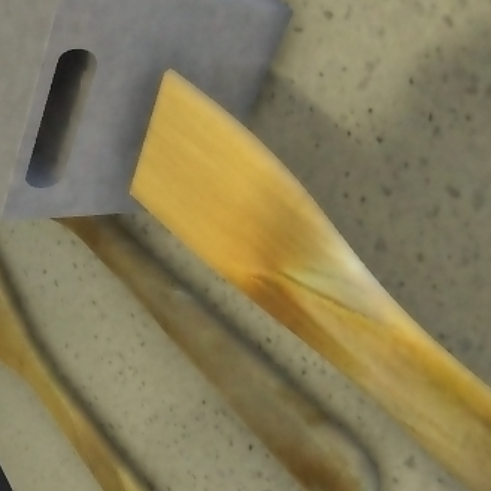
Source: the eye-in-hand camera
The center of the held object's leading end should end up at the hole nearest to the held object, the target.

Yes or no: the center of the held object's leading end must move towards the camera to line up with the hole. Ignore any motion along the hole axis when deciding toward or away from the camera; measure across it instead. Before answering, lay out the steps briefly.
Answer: Leading end at (150, 133), hole at (60, 122)
Gap along the axis ≈ 11.6 mm
Pushed straight in, it lands at (128, 110)
Its miss has a component of 34.7 px away from the camera
Scale that way ≈ 2.82 px/mm
Offset = 34.7 / 2.82 = 12.3 mm
Answer: Yes

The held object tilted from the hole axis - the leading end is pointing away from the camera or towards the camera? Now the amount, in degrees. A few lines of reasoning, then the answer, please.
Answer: Leading end at (150, 133)
50 mm back along its center line: (270, 233)
If it were straight, that would be at (259, 248)
The difference has a component of 3.3 px towards the camera
At about 2.11 px/mm, that's 3.3 / 2.11 = 1.6 mm
Its back end leans asin(1.6 / 50) = 2° that way, so its leading end points away from the camera
Answer: 2 deg away

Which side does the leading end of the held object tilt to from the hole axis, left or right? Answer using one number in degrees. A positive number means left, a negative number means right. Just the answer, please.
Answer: 5
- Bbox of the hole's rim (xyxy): [26, 48, 96, 188]
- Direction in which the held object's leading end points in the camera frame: [-0.69, -0.58, 0.43]
